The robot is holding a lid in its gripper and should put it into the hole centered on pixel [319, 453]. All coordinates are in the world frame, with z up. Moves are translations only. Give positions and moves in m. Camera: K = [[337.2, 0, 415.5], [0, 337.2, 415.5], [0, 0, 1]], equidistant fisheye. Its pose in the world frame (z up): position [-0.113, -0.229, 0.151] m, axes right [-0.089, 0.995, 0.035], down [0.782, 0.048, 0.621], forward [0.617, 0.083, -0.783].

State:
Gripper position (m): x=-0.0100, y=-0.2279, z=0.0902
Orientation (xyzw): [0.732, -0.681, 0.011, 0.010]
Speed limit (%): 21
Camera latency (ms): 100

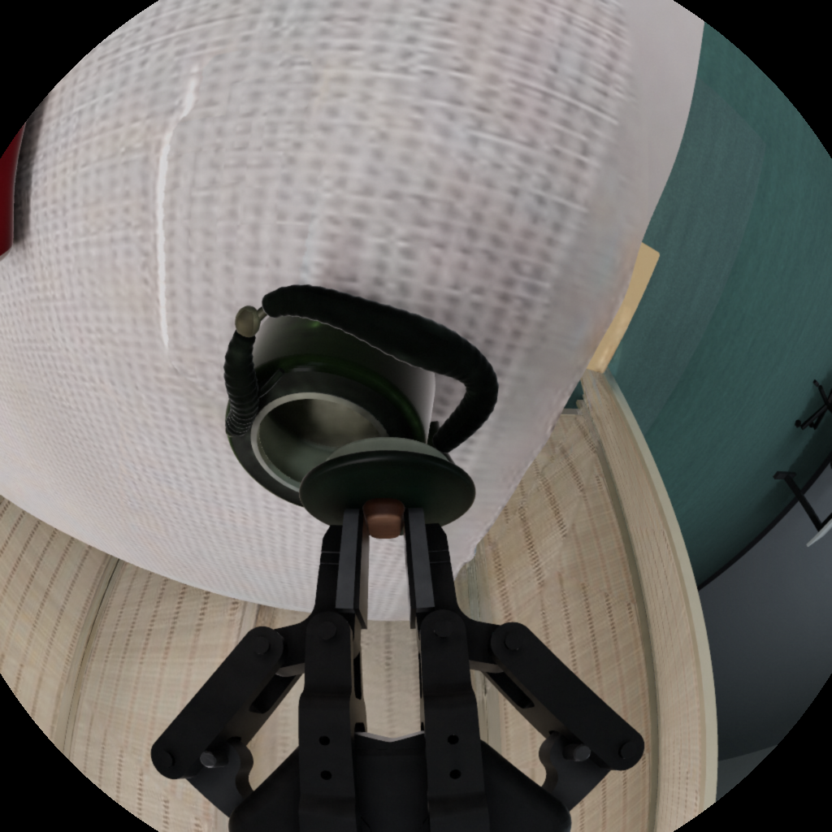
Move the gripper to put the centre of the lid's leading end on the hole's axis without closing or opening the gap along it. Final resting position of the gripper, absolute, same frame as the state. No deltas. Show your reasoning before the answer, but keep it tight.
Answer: Now at x=-0.0100, y=-0.2279, z=0.0902
Move by x=0.0031, y=-0.0274, z=0.0000
x: -0.0100 + 0.0031 = -0.0069
y: -0.2279 - 0.0274 = -0.2553
z: 0.0902 + 0.0000 = 0.0902
Answer: x=-0.0069, y=-0.2553, z=0.0902

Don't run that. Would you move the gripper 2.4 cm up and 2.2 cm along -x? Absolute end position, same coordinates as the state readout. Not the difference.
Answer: x=-0.0320, y=-0.2279, z=0.1142
